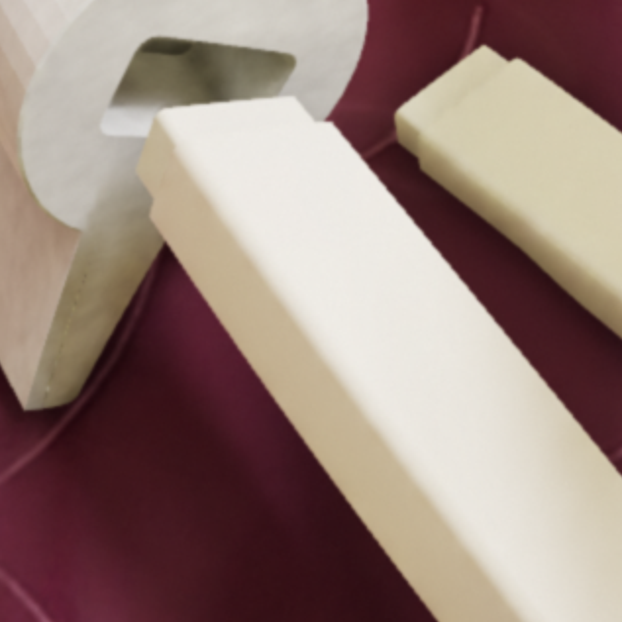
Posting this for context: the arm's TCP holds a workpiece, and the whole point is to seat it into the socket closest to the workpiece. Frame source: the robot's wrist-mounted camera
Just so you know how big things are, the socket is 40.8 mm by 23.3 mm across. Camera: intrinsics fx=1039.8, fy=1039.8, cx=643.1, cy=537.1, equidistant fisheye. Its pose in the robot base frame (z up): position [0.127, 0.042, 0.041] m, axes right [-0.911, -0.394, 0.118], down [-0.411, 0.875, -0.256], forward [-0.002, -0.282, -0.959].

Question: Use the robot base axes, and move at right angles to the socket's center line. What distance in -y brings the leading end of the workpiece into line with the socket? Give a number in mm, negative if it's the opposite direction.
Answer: +1.7
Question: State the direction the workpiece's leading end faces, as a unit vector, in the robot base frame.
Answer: [0.89, -0.46, 0.03]
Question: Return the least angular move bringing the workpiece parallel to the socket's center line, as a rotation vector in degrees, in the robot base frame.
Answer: [1, 2, -1]
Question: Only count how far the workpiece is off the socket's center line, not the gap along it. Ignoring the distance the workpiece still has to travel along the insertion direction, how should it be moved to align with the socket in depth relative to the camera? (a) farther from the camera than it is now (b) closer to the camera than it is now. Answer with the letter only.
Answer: b
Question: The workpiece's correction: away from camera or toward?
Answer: Toward the camera.
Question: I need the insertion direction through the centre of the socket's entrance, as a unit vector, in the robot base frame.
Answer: [0.88, -0.47, 0.00]
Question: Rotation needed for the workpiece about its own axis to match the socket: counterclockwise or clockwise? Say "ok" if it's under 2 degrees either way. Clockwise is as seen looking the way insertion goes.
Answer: Clockwise
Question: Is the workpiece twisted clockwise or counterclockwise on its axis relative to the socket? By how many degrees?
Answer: Counterclockwise, 9 degrees
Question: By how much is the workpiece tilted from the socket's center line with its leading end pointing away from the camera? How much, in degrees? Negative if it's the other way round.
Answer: -2
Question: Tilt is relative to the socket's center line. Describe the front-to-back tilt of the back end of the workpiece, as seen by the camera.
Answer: Leaning away from the camera
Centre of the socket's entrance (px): [201, 92]
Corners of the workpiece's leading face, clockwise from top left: [157, 109], [299, 95], [270, 155], [133, 176]
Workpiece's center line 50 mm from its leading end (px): [351, 312]
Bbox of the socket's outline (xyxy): [94, 34, 302, 141]
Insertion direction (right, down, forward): [-0.62, -0.77, 0.13]
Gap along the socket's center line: 10.2 mm
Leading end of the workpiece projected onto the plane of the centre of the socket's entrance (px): [195, 103]
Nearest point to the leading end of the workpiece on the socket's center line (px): [223, 122]
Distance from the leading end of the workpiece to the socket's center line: 2.9 mm
